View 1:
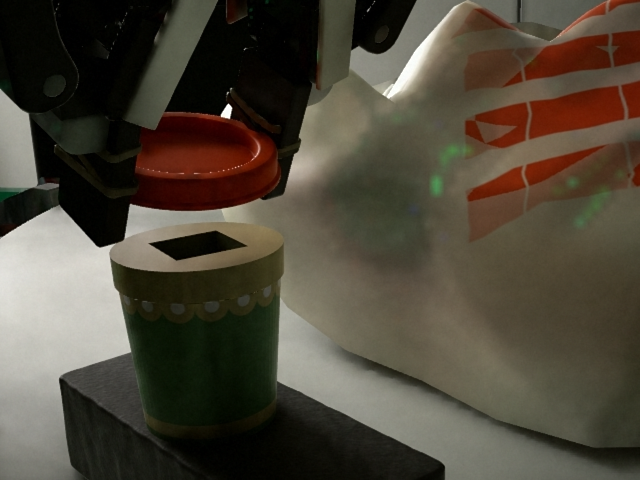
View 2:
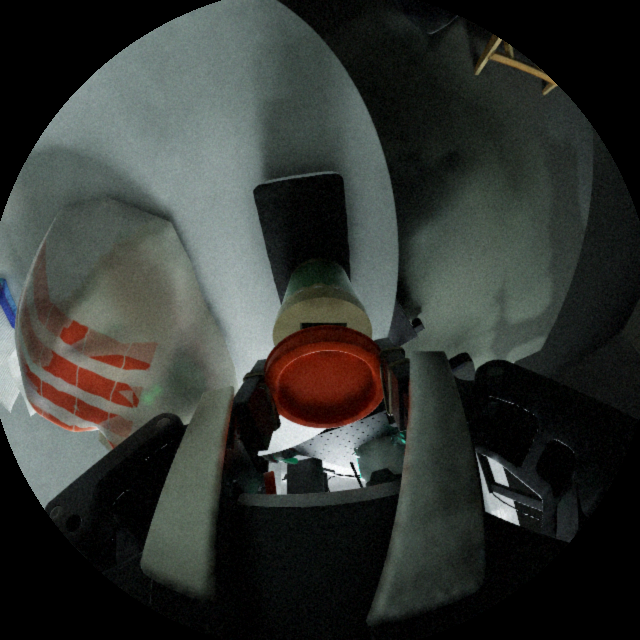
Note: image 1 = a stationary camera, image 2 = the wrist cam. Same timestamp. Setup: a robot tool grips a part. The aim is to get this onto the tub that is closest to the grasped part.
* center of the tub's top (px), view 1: (197,244)
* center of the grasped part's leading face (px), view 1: (183,169)
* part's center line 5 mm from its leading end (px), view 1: (183,152)
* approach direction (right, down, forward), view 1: [0.05, 0.96, 0.29]
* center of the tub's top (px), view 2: (322,339)
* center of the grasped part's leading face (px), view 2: (325,379)
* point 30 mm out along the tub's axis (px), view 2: (327,395)
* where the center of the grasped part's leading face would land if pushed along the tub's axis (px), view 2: (323,346)
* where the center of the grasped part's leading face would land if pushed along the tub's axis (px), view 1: (189,240)
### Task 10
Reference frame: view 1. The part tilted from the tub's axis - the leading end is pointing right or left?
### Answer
left
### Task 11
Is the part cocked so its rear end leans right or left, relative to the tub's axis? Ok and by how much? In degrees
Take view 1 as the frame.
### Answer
right, 5.9°
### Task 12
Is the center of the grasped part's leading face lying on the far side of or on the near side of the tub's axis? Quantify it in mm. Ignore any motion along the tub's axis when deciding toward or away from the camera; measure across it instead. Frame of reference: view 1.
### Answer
far side, 3.8 mm
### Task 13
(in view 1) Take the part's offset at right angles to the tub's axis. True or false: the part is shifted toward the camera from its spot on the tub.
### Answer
False
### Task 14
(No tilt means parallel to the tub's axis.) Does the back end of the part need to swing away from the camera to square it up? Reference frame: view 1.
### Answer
Yes
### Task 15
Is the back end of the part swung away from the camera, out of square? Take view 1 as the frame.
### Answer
No
